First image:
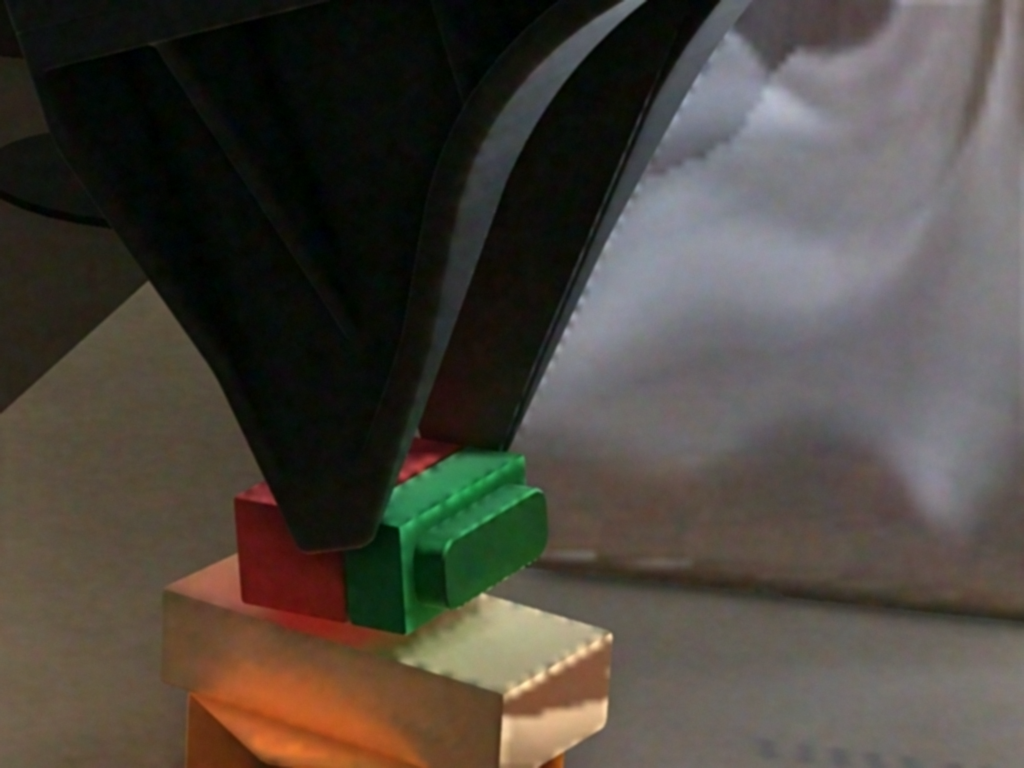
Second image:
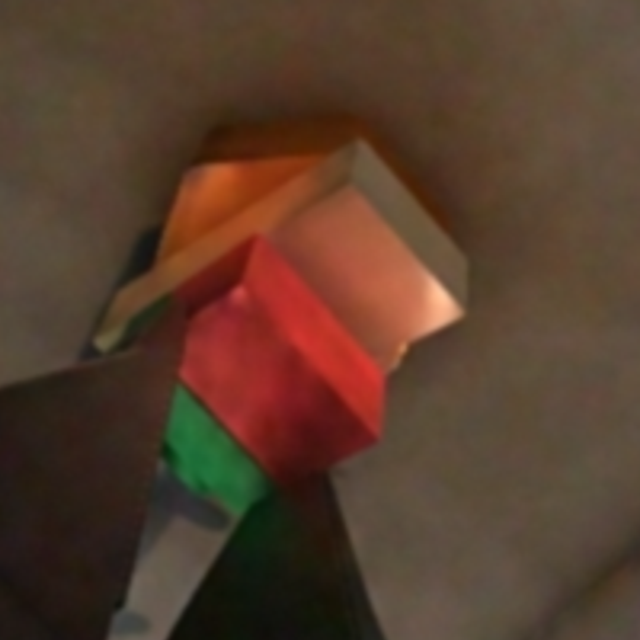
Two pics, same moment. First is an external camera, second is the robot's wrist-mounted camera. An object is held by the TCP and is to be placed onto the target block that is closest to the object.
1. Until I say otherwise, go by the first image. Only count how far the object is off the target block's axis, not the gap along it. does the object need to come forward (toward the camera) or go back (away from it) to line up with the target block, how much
back, 0.9 mm

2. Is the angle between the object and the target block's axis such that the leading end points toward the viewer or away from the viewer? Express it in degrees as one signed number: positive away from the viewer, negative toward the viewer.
0

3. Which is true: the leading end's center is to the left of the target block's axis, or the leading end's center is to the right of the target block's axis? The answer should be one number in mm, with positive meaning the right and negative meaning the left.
-0.1

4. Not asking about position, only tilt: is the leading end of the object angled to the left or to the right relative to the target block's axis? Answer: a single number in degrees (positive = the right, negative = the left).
6

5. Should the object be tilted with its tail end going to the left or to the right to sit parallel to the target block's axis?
right

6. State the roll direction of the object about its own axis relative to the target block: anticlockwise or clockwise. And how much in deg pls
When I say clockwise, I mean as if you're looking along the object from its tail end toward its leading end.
0°

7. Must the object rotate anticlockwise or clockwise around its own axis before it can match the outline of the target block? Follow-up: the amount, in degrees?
0°

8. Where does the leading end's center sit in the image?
(387, 582)

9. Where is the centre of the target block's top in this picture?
(386, 607)

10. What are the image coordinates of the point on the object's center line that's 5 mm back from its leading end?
(384, 548)

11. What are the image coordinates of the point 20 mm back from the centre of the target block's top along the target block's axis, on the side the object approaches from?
(393, 473)

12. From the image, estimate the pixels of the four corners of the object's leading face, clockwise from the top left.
(239, 604), (369, 530), (531, 559), (406, 638)

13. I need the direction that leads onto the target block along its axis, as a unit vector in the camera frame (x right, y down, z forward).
[-0.06, 0.95, 0.32]

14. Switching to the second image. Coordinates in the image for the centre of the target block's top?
(266, 330)

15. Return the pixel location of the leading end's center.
(256, 345)

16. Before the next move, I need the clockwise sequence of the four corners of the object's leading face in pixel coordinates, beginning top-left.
(129, 316), (259, 228), (387, 375), (253, 449)

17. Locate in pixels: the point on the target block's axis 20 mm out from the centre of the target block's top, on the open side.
(240, 418)

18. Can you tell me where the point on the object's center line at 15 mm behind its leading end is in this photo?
(239, 404)

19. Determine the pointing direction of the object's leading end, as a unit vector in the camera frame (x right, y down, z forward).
[0.21, -0.41, 0.89]

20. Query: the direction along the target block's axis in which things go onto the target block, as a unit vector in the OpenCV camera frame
[0.24, -0.50, 0.83]

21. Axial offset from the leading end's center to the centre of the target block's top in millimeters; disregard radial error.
4.2 mm

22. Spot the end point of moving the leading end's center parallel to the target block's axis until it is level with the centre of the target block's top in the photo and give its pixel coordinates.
(261, 328)

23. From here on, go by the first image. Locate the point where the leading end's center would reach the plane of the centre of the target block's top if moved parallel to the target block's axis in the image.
(385, 610)

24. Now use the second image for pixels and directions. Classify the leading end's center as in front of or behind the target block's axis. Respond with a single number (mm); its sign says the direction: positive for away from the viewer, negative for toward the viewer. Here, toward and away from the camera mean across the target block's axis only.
-0.1

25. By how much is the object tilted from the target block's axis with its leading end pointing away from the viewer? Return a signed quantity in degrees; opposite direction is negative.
6
